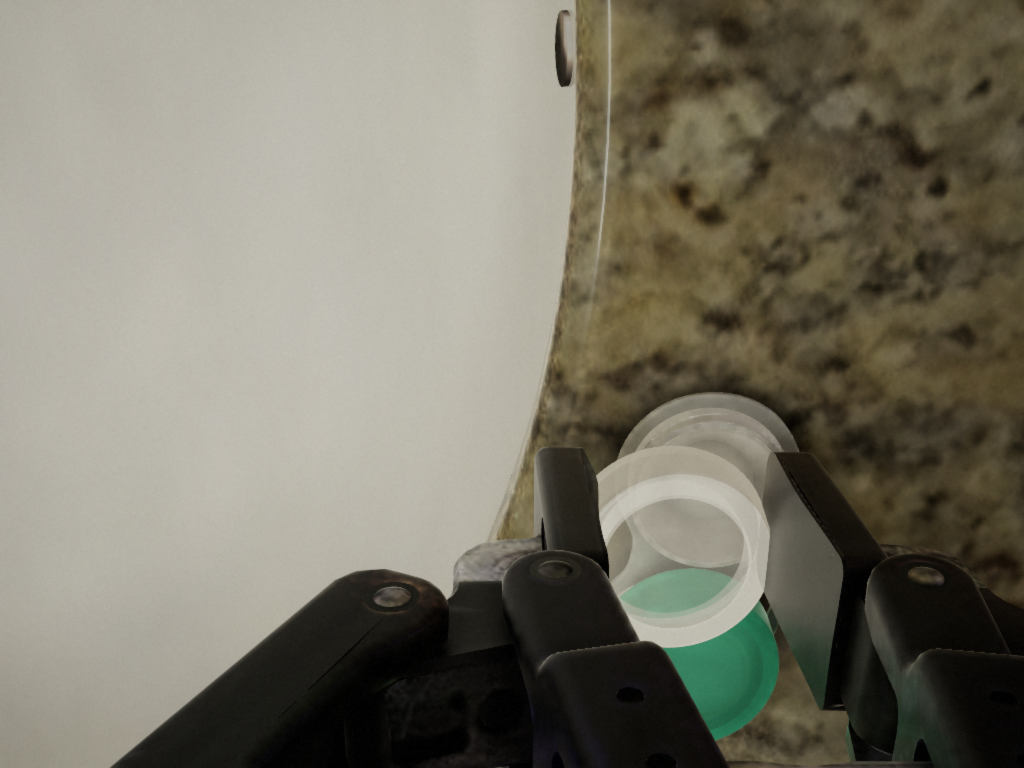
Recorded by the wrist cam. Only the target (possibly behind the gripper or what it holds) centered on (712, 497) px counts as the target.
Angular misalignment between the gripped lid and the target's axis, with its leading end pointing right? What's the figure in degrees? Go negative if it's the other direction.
-5

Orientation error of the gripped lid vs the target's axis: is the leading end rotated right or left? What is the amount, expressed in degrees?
left, 5°

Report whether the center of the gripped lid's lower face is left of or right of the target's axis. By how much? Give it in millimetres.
left, 8.5 mm

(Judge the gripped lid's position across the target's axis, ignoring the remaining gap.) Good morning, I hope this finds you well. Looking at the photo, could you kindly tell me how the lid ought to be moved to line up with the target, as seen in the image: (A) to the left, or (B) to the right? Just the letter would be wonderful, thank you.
B

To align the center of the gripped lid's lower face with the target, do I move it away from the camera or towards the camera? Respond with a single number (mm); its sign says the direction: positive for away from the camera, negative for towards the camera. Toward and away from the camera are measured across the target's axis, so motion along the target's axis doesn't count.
-0.9

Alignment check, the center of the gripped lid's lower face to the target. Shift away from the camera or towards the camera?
towards

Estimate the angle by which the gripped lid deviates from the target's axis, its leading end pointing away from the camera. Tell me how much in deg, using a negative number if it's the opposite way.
1
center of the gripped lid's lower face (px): (666, 537)
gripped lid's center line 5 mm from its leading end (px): (671, 552)
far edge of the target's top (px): (725, 567)
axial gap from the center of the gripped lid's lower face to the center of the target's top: 8.8 mm
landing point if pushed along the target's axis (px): (662, 511)
